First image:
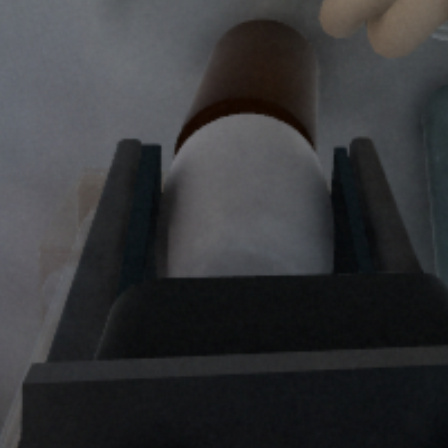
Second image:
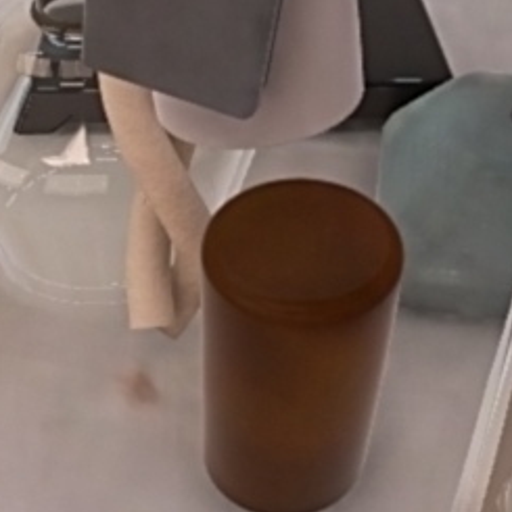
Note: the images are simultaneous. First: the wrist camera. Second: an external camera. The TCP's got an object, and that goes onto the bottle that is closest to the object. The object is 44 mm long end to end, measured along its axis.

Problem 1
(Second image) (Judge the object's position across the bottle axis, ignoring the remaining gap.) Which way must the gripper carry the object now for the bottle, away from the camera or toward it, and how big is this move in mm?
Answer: Toward the camera, 4 mm.
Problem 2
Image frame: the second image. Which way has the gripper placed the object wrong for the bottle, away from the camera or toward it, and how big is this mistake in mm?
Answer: Away from the camera, 4 mm.
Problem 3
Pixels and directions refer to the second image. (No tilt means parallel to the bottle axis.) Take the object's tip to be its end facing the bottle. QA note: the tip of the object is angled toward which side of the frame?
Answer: Right
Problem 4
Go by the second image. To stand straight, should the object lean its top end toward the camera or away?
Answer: toward
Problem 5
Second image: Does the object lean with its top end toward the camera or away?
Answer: away
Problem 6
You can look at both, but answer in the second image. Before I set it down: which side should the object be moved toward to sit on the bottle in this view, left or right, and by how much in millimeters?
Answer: Right, 7 millimeters
